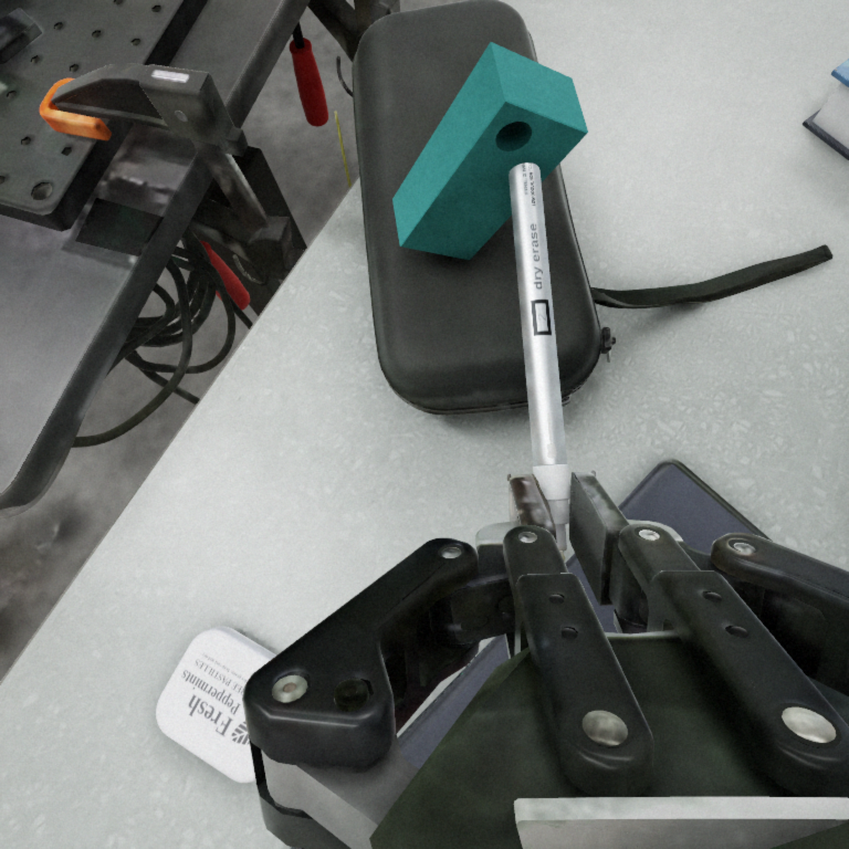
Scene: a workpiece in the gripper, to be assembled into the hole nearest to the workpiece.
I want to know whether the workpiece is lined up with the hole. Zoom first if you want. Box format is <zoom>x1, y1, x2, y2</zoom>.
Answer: <zoom>410, 60, 600, 250</zoom>
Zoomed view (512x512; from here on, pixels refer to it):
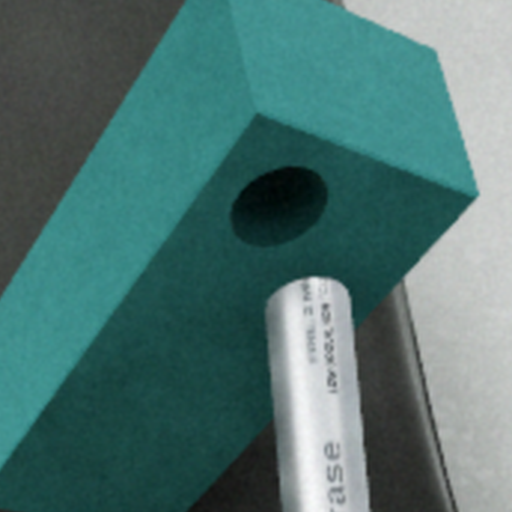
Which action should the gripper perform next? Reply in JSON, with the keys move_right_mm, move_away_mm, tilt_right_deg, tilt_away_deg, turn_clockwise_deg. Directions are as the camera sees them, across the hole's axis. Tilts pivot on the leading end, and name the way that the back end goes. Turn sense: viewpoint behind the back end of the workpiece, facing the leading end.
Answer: {"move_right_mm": -0.6, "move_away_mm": -2.7, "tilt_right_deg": 8, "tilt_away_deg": -8, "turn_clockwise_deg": 0}
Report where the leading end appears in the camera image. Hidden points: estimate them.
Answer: (306, 298)
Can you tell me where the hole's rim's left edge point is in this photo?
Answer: (231, 226)
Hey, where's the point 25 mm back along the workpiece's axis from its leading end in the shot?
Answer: (323, 489)
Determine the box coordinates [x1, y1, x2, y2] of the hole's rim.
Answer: [230, 166, 328, 246]
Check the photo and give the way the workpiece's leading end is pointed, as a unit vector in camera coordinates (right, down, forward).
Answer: [-0.06, -0.99, 0.12]
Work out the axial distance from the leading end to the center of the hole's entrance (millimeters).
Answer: 12.1 mm
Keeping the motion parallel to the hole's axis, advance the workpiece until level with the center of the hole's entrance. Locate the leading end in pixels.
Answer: (287, 221)
